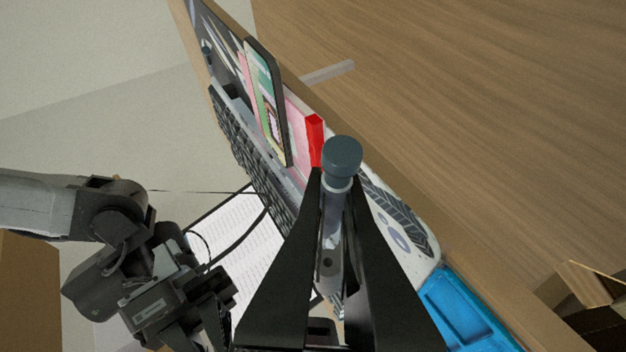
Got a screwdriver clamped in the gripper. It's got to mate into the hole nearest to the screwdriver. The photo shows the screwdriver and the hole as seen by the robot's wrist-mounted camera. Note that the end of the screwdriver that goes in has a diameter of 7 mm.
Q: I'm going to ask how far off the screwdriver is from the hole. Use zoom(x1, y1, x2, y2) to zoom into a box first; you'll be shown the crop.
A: zoom(260, 200, 360, 300)
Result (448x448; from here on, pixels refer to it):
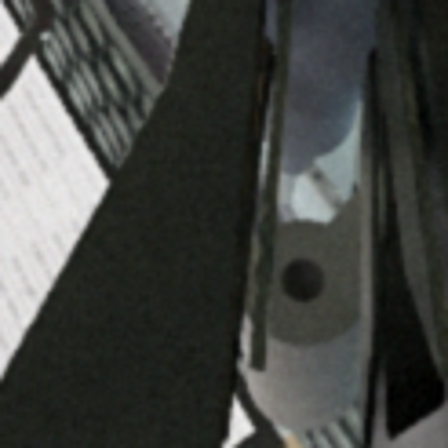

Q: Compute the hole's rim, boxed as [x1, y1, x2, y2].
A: [280, 259, 325, 301]

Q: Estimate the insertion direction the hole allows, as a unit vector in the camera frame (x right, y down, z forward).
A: [0.04, 0.63, 0.78]

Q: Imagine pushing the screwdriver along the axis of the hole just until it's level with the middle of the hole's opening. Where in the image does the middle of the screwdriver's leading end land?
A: (285, 290)

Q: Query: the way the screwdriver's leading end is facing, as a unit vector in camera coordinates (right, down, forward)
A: [-0.04, 0.54, 0.84]

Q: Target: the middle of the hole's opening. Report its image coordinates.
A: (302, 280)

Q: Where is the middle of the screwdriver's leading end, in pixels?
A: (283, 203)

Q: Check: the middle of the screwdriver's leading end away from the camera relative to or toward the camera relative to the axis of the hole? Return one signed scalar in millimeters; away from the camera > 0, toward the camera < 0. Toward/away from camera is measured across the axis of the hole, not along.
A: -2

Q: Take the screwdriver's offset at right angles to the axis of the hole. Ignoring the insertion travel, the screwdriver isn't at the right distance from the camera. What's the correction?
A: Move it farther from the camera.

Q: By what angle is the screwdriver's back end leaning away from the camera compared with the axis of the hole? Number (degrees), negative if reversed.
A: -7

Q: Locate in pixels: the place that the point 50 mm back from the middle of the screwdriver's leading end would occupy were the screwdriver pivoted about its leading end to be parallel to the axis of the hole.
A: (277, 22)

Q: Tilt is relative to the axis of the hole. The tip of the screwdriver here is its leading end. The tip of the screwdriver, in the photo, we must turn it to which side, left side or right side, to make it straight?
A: right

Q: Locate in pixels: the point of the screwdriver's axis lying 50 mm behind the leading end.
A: (311, 64)

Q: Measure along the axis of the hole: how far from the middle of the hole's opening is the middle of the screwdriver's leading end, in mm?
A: 34 mm
